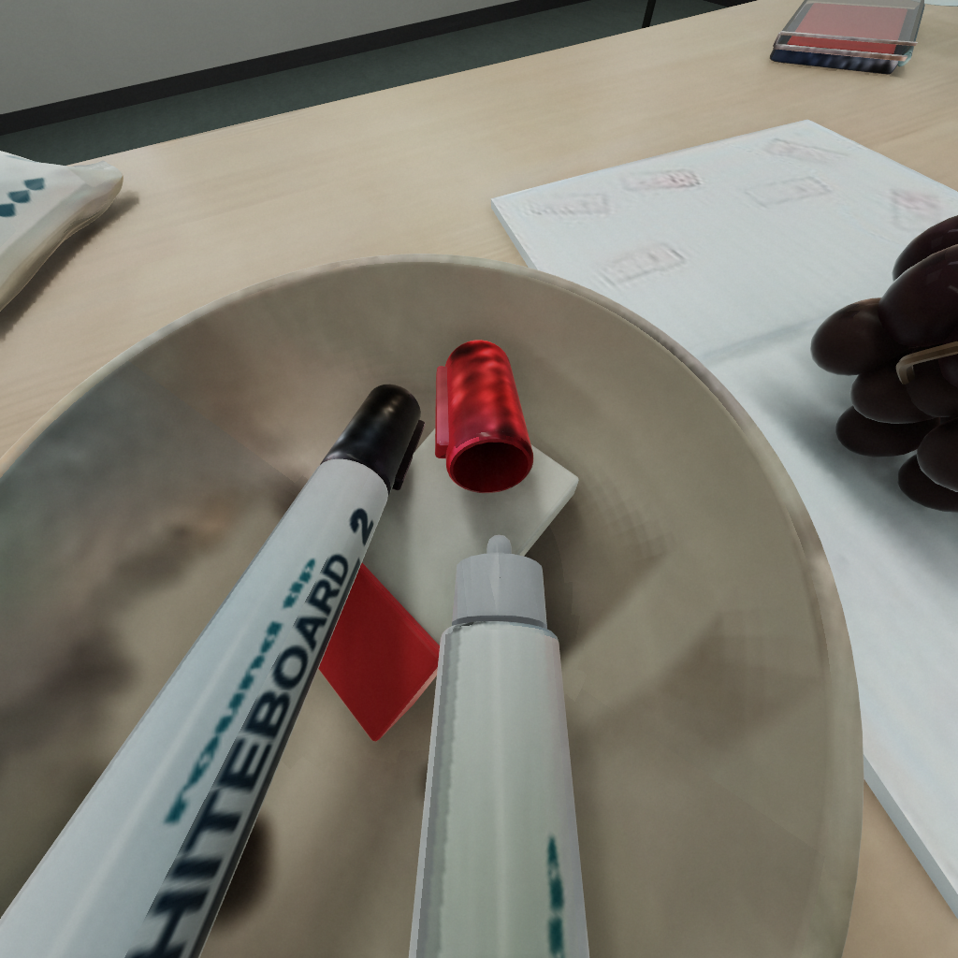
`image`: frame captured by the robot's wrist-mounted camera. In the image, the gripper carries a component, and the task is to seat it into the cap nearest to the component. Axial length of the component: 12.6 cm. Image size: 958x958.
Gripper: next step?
Tilt the component's back end 7 deg to the right and 2 deg nearer to the camera, pivoting on its leading end. Shift the component 0.6 mm further from the camera. Then guide it straight in.
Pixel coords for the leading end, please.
[499, 535]
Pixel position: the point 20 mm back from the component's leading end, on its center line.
[498, 709]
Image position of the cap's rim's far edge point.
[493, 491]
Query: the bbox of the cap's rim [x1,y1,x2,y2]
[452, 441, 527, 491]
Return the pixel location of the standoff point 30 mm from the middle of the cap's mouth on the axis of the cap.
[518, 674]
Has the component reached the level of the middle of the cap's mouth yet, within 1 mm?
No
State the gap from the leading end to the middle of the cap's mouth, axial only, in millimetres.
13.1
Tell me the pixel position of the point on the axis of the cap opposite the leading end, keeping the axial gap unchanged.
[499, 537]
